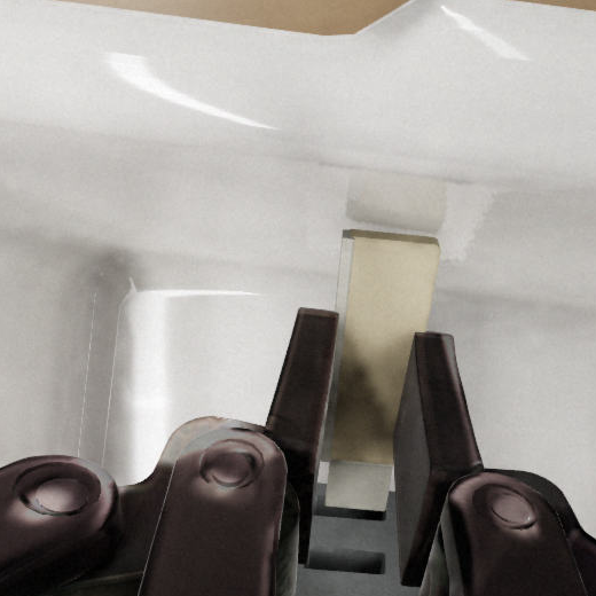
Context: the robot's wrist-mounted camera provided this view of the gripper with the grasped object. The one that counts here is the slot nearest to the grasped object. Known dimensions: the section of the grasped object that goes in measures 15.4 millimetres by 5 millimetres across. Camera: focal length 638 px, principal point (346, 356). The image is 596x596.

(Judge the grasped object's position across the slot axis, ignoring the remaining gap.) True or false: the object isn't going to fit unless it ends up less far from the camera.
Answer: True
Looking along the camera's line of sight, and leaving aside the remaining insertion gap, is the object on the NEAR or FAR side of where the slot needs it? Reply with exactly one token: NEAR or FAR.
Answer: FAR
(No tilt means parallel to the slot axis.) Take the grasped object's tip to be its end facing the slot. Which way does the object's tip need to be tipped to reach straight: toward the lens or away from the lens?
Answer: Away from the lens, by 3.1°.
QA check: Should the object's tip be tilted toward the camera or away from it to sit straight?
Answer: The tip should be tilted 3.1° away from the camera.
